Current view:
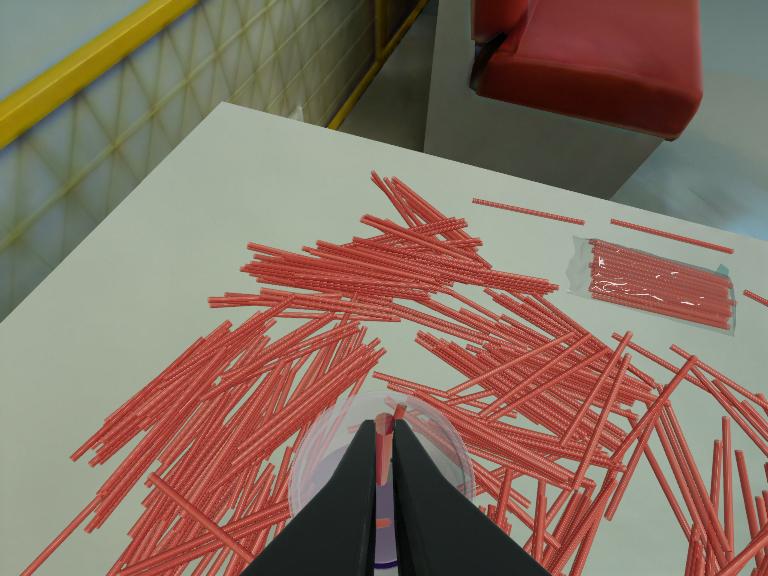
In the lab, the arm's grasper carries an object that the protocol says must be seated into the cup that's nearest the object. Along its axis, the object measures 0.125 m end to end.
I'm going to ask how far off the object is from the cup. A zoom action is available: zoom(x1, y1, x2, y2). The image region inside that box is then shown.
zoom(240, 276, 540, 576)
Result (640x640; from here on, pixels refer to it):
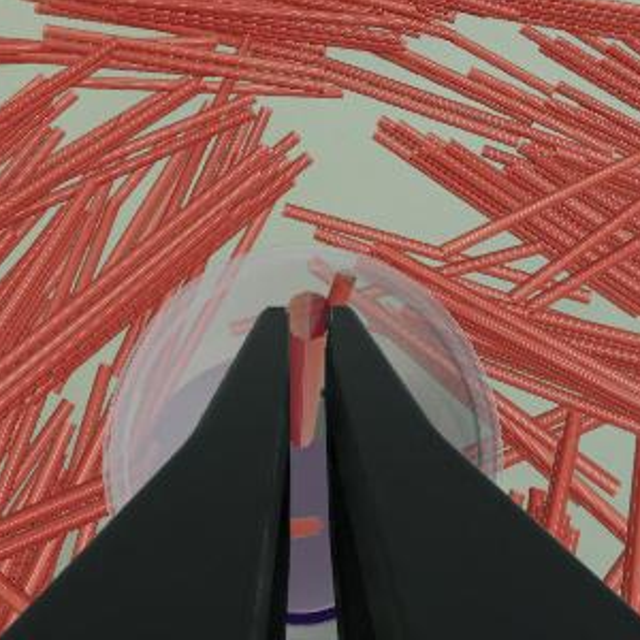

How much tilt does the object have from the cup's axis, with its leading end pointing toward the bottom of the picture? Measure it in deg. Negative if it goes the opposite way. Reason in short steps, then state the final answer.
Leading end at (301, 435)
50 mm back along its center line: (303, 405)
If it were straight, that would be at (303, 388)
The difference has a component of 16.8 px toward the bottom of the picture
At about 5.69 px/mm, that's 16.8 / 5.69 = 3.0 mm
Its top leans asin(3.0 / 50) = 3° that way, so its leading end points toward the top of the picture
Answer: -3

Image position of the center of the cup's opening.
(303, 435)

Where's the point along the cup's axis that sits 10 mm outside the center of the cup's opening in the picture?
(304, 427)

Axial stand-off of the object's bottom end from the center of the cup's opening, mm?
Hard to tell when looking along the axis: roughly 0 to 6 mm. A look from the side would settle it.

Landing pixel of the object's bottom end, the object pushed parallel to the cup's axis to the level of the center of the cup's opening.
(301, 436)

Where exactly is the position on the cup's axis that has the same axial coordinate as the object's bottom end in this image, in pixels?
(303, 434)

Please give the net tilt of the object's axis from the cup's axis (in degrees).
3
